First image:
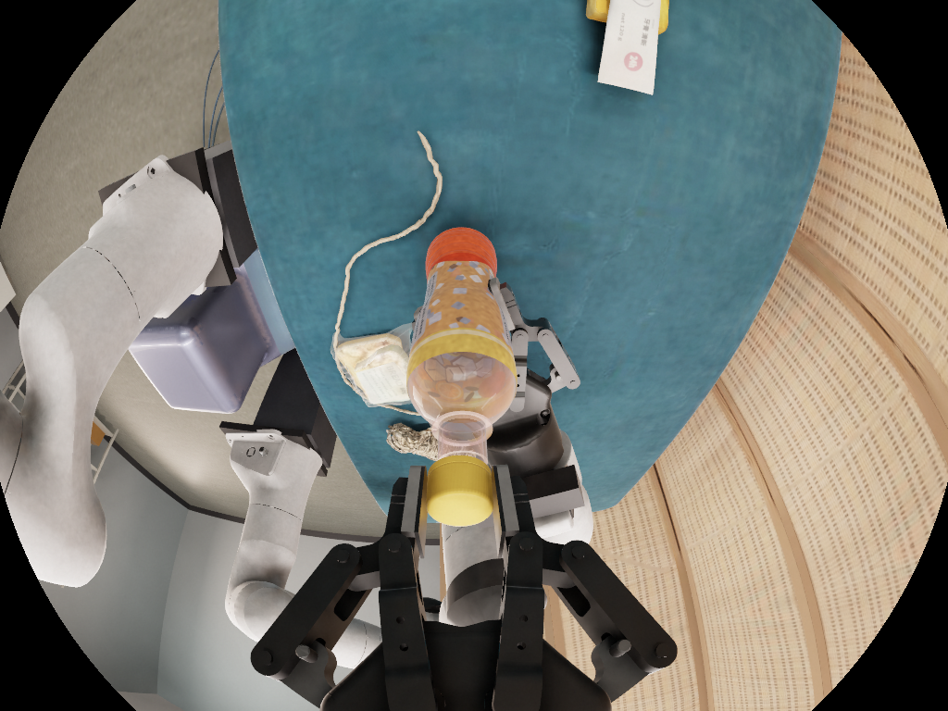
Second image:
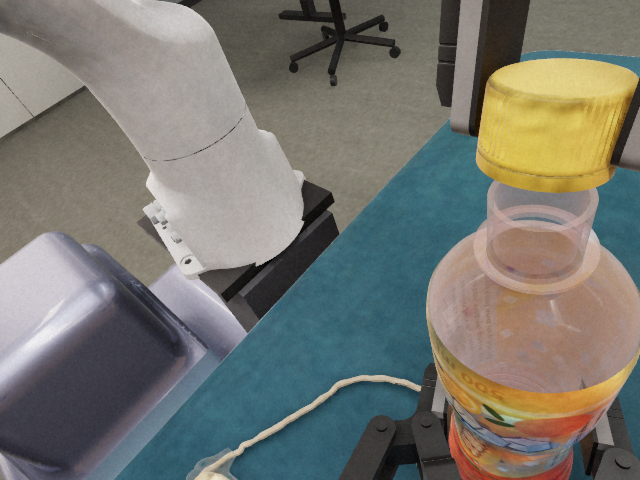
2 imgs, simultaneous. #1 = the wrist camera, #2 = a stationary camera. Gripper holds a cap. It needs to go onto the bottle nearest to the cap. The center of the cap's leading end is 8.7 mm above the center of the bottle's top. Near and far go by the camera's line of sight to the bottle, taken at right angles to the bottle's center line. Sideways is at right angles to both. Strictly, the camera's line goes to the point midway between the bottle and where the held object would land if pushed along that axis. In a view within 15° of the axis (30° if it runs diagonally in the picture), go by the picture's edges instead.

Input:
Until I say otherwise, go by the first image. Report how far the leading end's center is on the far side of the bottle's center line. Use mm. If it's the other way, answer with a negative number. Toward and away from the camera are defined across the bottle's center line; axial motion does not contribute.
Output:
-2.6
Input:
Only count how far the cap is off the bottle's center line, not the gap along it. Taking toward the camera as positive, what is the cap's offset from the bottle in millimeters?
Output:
2.6 mm
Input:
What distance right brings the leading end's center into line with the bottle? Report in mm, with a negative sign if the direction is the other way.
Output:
+1.7
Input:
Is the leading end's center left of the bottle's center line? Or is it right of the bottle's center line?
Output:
left
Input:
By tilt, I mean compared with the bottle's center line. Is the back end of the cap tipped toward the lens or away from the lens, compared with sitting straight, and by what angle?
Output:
Toward the lens, 14°
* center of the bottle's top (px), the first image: (462, 463)
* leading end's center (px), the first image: (459, 476)
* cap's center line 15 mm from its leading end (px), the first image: (459, 501)
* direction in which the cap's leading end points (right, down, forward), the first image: [-0.03, -0.50, 0.86]
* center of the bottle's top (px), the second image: (540, 195)
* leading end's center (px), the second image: (541, 160)
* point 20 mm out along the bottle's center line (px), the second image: (550, 129)
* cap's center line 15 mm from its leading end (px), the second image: (555, 99)
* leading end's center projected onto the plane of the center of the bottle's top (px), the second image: (538, 187)
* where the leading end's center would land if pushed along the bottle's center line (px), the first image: (459, 460)
